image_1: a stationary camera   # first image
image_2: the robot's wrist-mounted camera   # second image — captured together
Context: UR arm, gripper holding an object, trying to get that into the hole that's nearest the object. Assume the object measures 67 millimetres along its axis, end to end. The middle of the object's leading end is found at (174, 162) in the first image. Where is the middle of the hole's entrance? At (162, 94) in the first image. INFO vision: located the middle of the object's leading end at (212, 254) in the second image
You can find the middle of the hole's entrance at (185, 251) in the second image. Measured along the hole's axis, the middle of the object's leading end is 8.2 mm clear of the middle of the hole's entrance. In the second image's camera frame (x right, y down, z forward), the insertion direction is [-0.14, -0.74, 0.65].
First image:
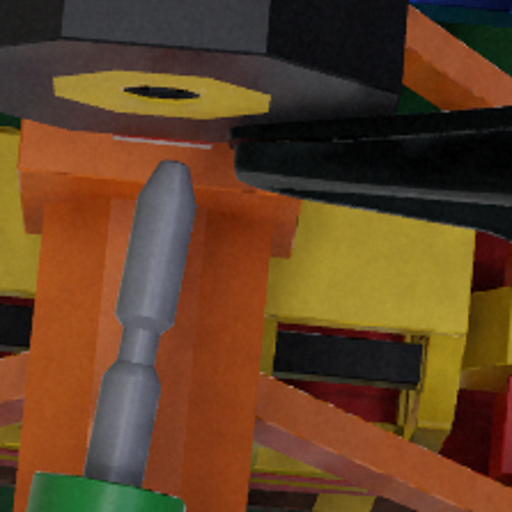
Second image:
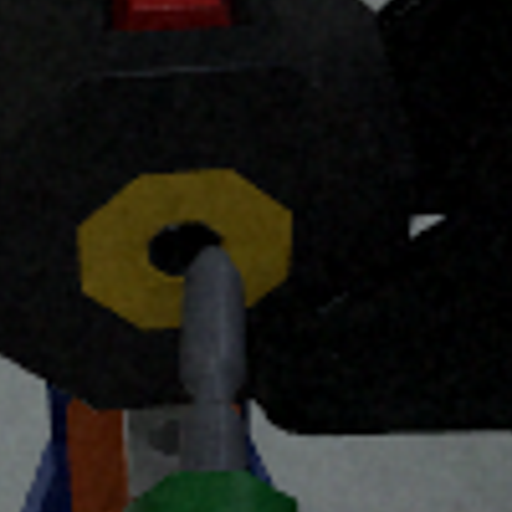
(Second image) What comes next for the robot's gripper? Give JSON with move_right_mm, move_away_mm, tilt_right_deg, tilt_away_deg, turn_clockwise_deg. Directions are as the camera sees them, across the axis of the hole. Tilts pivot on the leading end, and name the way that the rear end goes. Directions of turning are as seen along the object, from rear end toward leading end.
{"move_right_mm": -2.7, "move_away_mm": 6.8, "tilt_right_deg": 7, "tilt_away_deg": 0, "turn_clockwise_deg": 0}
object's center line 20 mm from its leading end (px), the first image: (136, 356)
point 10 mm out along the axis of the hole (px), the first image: (154, 190)
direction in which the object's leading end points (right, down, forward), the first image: [0.18, -0.97, 0.14]
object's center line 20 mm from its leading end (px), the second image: (212, 407)
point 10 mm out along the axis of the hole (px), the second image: (196, 319)
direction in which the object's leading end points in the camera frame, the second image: [-0.02, -0.76, 0.65]
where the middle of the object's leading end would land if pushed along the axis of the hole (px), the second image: (203, 200)
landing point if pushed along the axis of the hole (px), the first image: (180, 82)
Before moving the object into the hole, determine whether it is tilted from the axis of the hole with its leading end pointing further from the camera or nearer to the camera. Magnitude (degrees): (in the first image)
1° nearer
